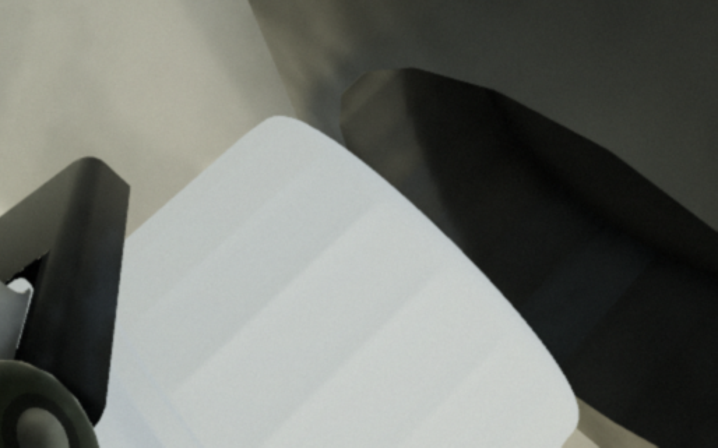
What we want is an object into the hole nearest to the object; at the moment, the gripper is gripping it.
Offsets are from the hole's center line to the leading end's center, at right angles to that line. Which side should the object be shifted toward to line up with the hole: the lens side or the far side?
the lens side
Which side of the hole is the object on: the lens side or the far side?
the far side
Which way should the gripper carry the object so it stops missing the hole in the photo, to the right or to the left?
It should carry it to the right.
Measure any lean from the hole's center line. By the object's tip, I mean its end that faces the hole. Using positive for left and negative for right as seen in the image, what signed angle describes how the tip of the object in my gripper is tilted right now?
-2°
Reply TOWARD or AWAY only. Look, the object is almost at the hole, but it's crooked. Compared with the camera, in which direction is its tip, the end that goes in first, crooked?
TOWARD
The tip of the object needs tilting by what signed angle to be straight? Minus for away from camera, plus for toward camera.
-5°
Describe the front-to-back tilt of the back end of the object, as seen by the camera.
Leaning away from the camera
